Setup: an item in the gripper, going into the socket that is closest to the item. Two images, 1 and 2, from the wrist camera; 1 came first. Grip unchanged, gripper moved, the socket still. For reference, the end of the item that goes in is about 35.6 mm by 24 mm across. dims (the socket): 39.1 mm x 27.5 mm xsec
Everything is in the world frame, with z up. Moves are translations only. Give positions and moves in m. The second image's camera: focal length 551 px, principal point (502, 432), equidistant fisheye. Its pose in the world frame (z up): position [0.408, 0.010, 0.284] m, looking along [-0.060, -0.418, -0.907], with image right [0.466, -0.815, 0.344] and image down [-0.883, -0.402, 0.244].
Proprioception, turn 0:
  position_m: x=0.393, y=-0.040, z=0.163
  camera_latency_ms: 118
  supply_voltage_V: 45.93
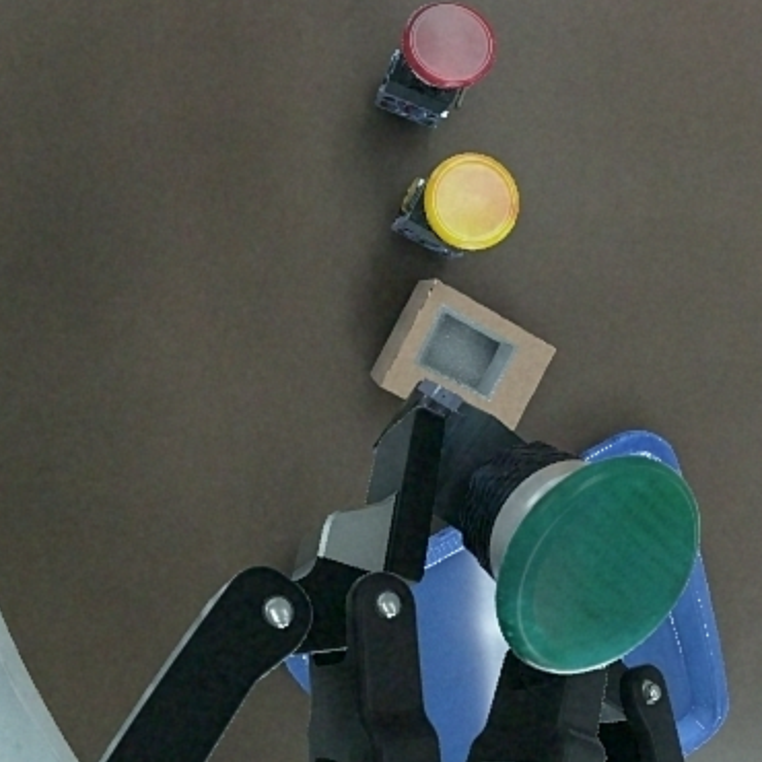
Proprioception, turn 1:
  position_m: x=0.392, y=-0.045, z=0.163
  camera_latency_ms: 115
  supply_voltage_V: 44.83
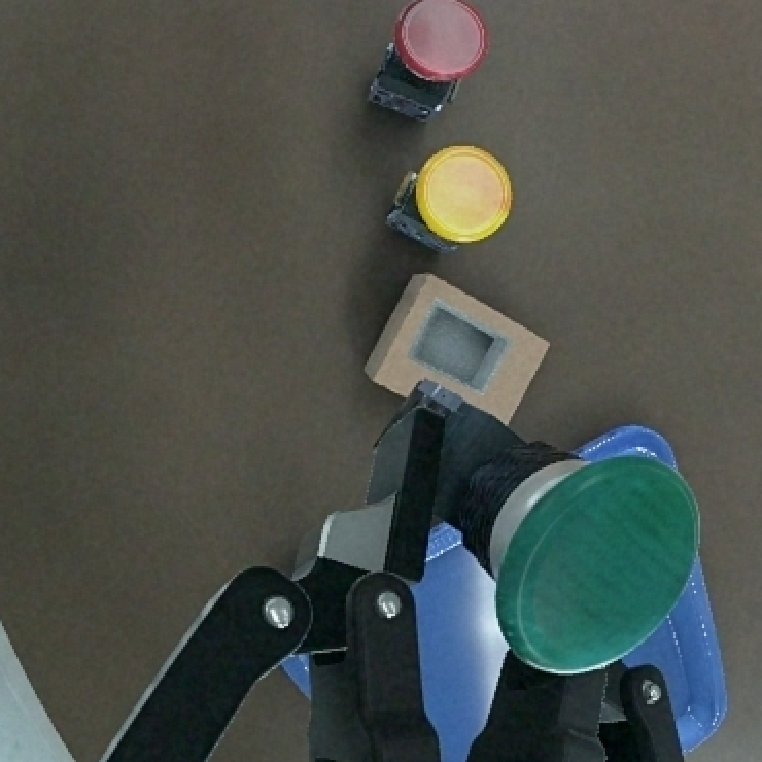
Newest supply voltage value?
44.83 V
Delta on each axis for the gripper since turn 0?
x=-0.001, y=-0.005, z=0.000
